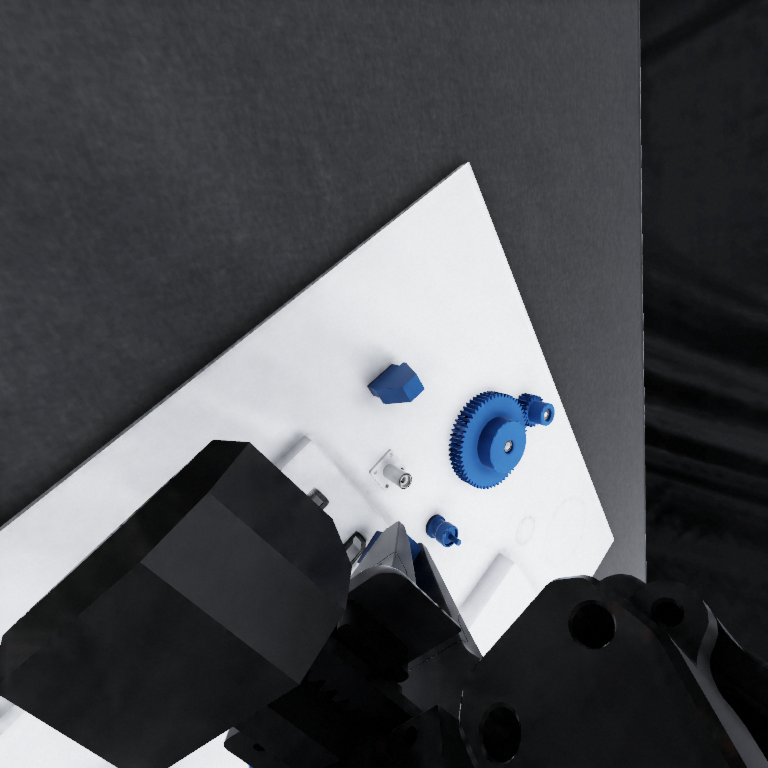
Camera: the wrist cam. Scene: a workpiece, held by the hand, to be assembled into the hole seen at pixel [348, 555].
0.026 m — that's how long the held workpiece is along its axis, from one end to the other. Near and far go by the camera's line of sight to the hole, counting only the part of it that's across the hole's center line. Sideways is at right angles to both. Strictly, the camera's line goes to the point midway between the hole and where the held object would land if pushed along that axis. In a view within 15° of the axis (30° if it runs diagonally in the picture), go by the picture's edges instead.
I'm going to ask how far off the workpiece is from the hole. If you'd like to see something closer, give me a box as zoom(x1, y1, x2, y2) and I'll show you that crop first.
zoom(310, 500, 410, 600)
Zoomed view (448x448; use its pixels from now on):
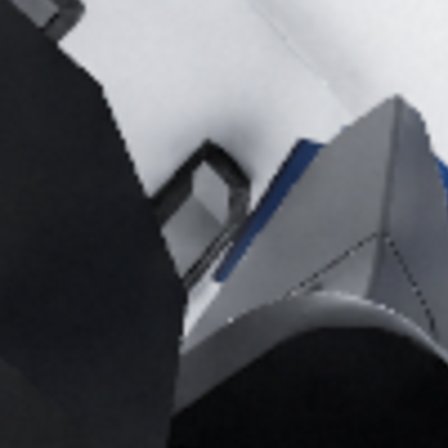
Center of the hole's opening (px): [170, 249]
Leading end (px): [281, 228]
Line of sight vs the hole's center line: 44°
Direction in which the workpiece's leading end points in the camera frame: [-0.50, 0.22, 0.84]
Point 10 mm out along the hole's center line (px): [213, 299]
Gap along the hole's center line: 7.9 mm
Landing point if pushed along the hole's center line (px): [246, 192]
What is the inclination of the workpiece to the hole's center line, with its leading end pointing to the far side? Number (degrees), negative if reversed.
19
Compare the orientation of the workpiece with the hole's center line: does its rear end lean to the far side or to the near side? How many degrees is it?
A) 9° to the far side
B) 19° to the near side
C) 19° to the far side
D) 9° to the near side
B
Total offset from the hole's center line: 10.5 mm
